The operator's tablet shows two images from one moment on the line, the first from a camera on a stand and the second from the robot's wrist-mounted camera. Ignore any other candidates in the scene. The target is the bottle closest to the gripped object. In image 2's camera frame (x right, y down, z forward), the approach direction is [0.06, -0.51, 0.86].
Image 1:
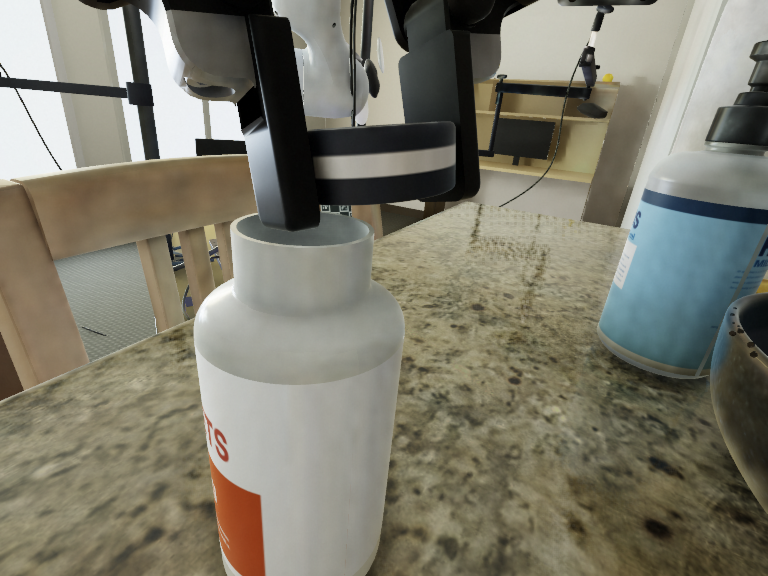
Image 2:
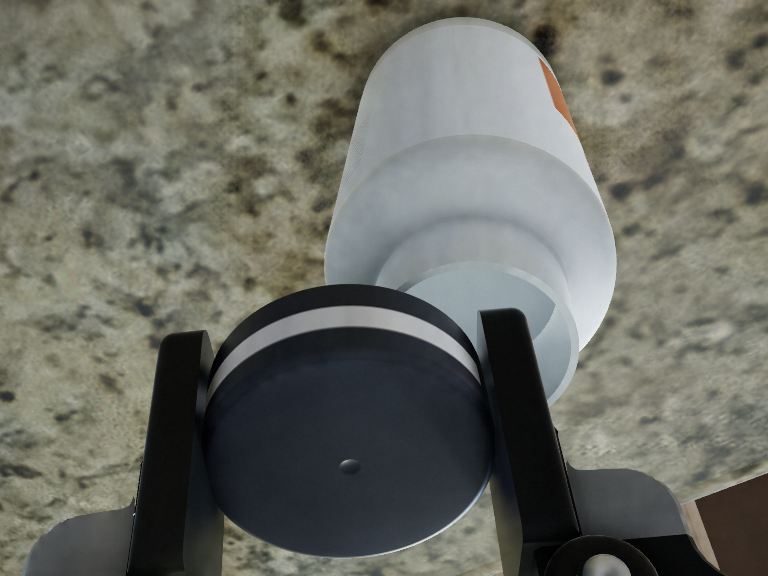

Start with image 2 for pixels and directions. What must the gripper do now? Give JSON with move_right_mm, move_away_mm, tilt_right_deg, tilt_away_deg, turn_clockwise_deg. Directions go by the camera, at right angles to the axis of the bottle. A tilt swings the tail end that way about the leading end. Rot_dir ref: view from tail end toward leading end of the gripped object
{"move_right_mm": 18.3, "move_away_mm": -3.1, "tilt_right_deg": -7, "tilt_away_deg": -4, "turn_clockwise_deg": 0}
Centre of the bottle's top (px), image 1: [304, 226]
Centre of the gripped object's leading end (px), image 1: [373, 189]
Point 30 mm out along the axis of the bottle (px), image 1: [305, 76]
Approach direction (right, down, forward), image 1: [-0.08, 0.91, 0.40]
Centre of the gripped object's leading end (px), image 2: [346, 393]
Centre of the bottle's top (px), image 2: [472, 353]
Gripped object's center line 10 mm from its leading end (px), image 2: [348, 443]
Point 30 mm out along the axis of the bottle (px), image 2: [480, 496]
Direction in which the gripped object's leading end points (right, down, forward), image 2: [-0.06, -0.58, 0.82]
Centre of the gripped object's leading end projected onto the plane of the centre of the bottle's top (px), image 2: [351, 363]
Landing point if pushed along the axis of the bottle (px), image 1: [371, 219]
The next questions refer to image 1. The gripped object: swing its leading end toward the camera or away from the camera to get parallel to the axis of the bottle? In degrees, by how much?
Away, 1.1 degrees
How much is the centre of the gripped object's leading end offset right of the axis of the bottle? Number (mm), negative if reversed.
16
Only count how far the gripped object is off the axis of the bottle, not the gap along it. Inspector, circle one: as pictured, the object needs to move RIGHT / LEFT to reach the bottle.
Left
